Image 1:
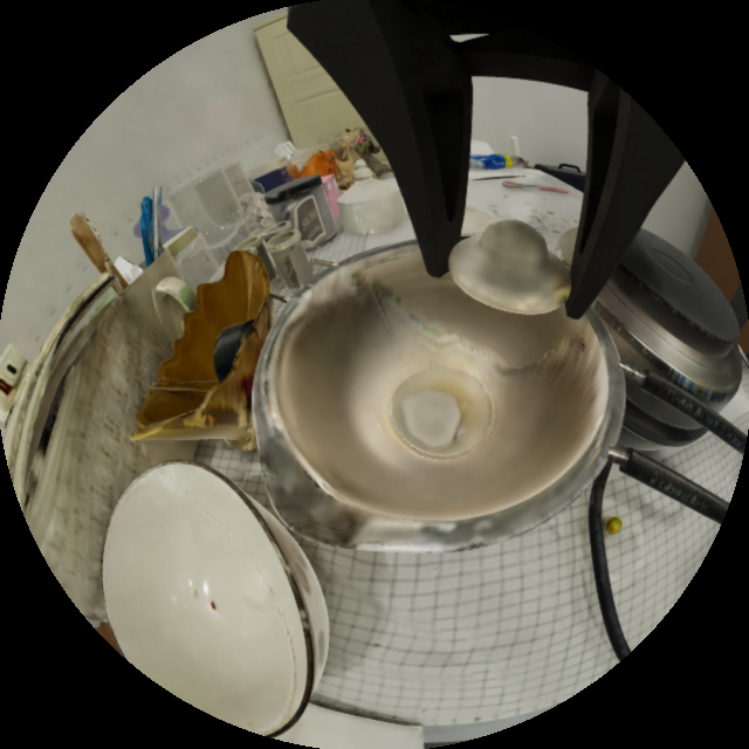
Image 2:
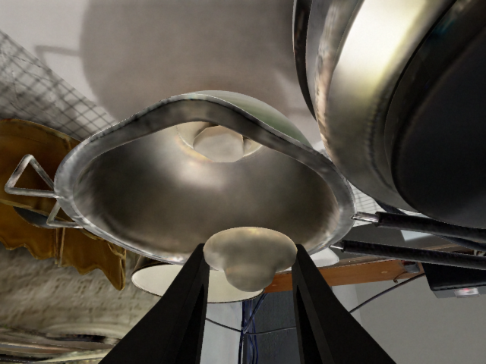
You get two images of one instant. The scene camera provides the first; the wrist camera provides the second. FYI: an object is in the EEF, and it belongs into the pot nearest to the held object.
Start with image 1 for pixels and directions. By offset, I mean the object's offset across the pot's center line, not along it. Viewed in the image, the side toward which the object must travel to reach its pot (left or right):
Left
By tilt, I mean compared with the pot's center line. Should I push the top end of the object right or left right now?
Left
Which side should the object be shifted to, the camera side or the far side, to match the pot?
The camera side, 6.8 mm.
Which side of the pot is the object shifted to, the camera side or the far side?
The far side, 6.8 mm.
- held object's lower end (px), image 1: (509, 278)
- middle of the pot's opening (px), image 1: (438, 325)
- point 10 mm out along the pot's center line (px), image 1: (437, 300)
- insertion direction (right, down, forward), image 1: [0.20, 0.58, 0.79]
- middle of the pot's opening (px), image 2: (211, 221)
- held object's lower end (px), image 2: (250, 245)
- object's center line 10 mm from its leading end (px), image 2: (249, 270)
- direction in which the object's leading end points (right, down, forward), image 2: [0.02, -0.80, 0.59]
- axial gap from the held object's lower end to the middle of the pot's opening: 15.7 mm
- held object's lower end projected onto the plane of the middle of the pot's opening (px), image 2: (251, 210)
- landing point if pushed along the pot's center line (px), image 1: (502, 318)
